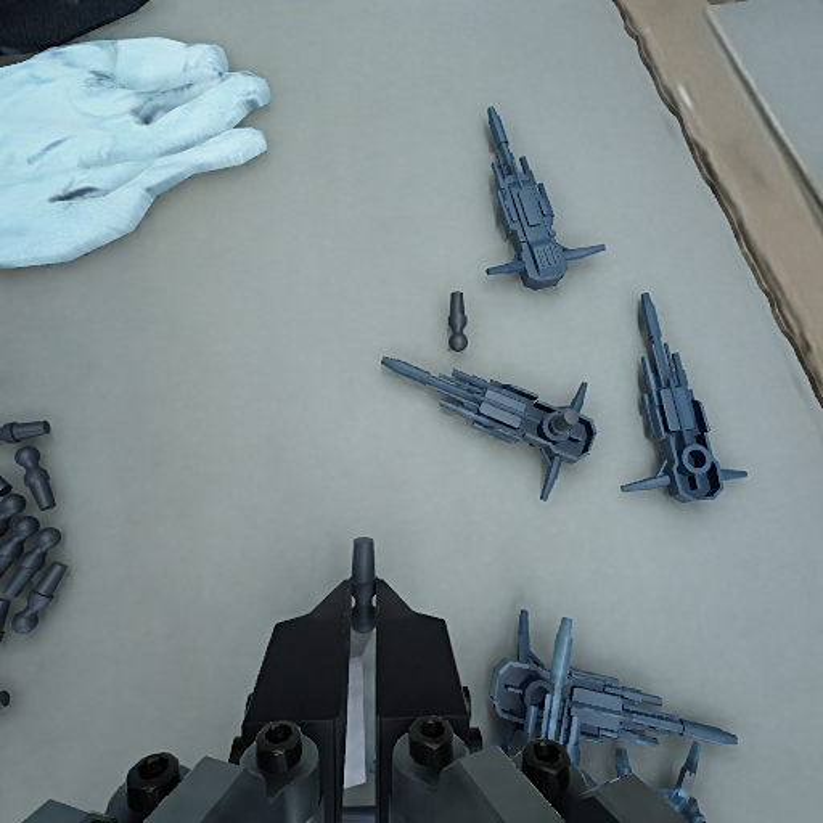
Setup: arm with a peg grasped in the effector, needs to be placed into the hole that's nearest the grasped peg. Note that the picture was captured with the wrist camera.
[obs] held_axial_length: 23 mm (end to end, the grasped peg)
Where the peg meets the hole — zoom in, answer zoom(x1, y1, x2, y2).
zoom(290, 480, 520, 710)
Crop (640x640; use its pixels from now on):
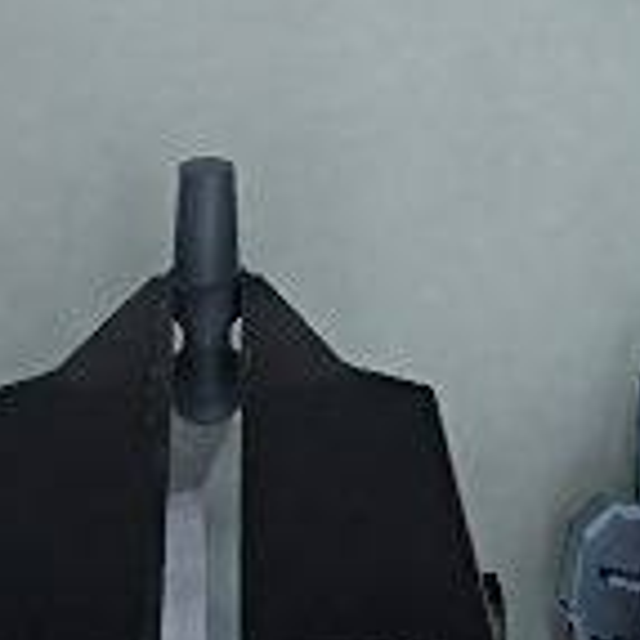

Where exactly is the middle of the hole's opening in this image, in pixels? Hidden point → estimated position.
[110, 440]

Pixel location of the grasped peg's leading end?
[206, 422]

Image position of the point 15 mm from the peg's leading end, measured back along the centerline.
[207, 256]

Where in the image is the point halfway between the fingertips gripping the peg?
[207, 293]

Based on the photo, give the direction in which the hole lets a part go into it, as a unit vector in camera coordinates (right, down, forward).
[0.01, 0.99, 0.14]

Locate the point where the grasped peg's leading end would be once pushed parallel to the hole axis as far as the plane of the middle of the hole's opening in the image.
[207, 447]

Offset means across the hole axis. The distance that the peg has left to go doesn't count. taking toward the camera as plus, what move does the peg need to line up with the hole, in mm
-2.4 mm

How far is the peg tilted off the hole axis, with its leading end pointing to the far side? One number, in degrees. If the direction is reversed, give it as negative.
-2

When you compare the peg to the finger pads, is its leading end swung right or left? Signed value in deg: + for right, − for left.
0

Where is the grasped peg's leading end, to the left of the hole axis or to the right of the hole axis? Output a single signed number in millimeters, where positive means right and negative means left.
8.4

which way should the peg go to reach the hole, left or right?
left

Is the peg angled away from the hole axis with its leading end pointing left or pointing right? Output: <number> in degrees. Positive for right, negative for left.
-2

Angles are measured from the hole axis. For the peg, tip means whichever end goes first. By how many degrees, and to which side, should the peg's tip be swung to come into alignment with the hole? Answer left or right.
2 degrees, right

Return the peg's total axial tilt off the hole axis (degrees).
2 degrees
